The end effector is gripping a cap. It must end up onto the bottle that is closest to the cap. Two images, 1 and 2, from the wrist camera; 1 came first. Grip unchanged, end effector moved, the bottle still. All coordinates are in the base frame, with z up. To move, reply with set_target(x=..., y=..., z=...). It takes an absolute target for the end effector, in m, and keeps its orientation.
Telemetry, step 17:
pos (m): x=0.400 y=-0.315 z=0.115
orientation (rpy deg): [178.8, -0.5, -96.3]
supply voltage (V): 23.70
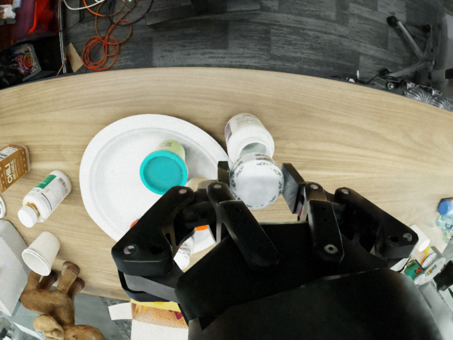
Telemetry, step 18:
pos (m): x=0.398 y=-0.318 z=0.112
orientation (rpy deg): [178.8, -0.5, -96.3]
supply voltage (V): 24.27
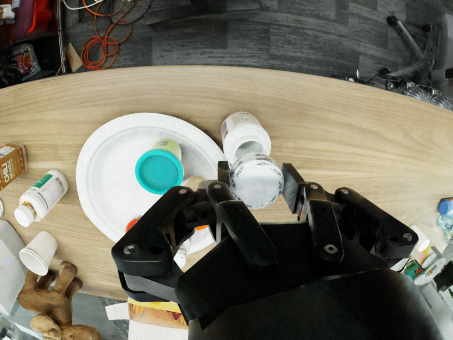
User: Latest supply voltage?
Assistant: 24.27 V
